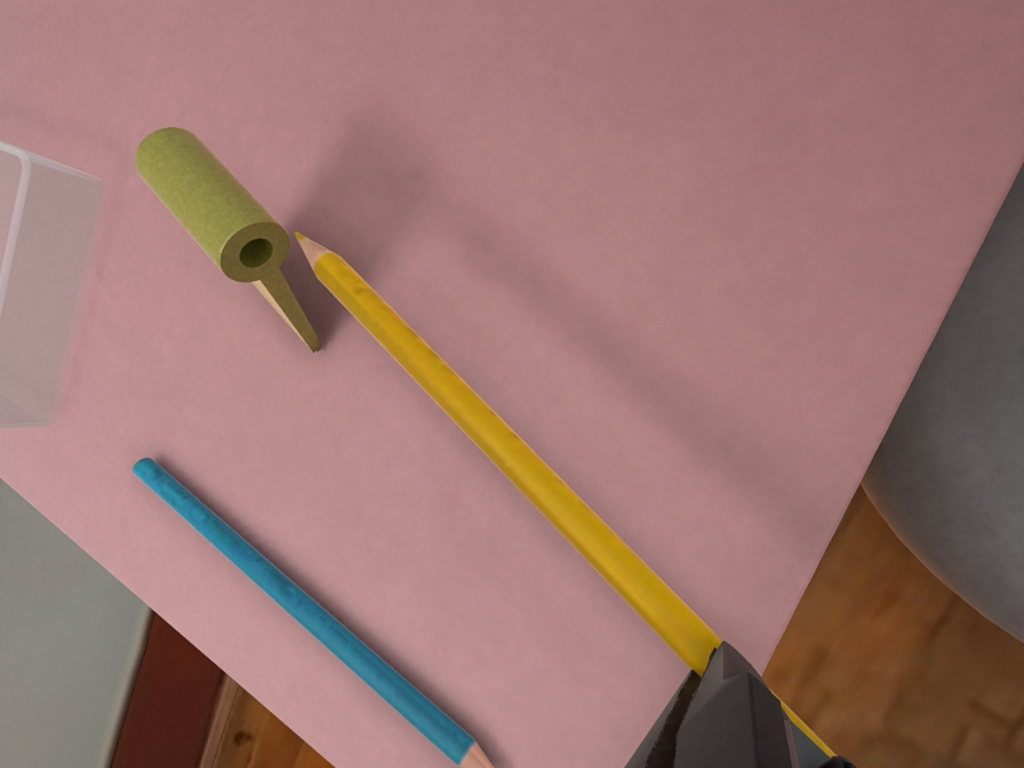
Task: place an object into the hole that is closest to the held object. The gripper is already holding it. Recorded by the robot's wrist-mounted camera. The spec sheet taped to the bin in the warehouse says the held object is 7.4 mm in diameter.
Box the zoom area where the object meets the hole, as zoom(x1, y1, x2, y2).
zoom(230, 170, 400, 340)
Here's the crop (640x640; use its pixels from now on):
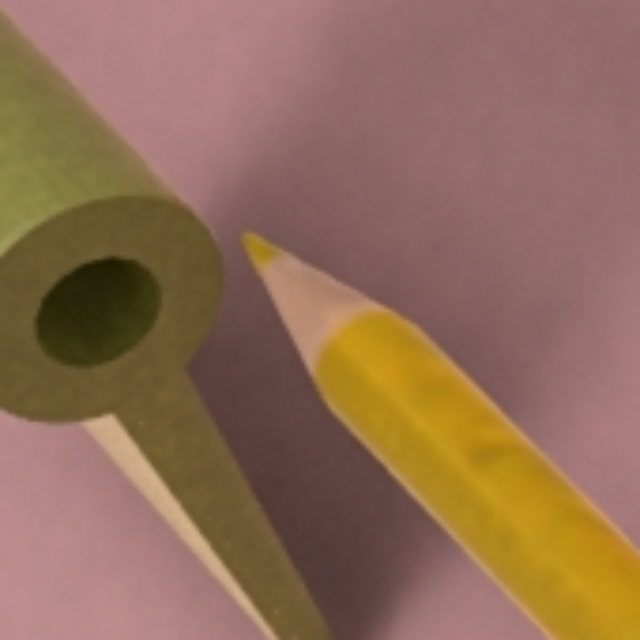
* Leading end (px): [246, 236]
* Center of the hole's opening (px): [99, 313]
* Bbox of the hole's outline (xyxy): [34, 256, 161, 367]
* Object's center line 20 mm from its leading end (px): [429, 424]
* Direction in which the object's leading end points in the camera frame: [-0.68, -0.66, 0.31]
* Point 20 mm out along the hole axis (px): [280, 513]
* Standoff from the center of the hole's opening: 0.3 mm
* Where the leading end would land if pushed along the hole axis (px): [243, 233]
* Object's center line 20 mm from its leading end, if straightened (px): [428, 427]

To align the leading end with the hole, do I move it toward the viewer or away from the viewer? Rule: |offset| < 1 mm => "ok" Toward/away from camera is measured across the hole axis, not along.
Toward

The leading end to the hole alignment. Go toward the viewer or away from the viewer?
Toward
